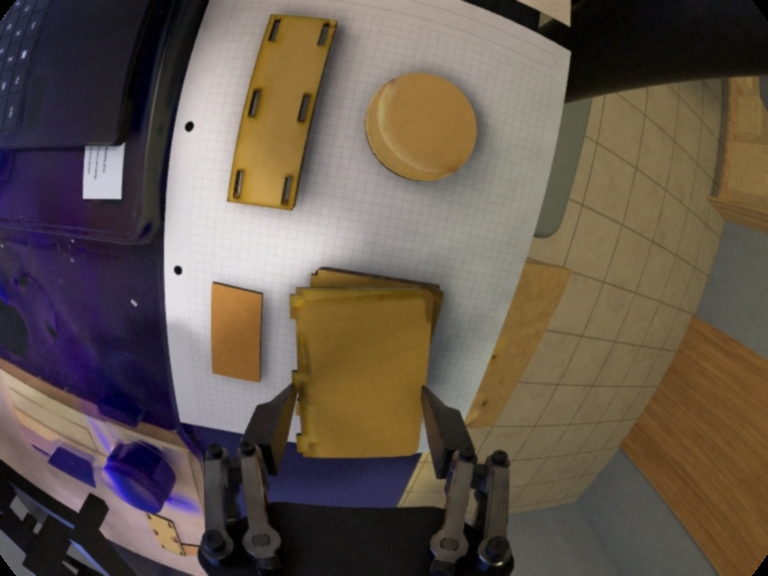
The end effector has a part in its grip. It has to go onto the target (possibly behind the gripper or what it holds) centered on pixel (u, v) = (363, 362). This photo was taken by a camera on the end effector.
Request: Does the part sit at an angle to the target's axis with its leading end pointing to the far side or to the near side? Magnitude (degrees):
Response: 11° to the far side

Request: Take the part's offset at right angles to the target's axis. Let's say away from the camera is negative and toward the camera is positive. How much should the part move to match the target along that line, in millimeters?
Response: +3.2 mm

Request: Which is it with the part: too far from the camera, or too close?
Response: Too far from the camera, 3.2 mm.

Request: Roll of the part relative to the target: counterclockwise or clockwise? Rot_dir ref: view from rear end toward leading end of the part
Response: counterclockwise

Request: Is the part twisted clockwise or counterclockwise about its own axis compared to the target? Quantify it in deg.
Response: 8° counterclockwise

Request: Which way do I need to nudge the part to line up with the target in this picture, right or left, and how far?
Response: Right, 3.1 mm

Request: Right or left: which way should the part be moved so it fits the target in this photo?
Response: right
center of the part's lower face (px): (359, 381)
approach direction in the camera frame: [-0.11, -0.34, 0.94]
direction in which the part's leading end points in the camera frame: [-0.10, -0.16, 0.98]
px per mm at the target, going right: 1.7
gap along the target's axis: 13.6 mm
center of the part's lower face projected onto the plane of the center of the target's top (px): (358, 367)
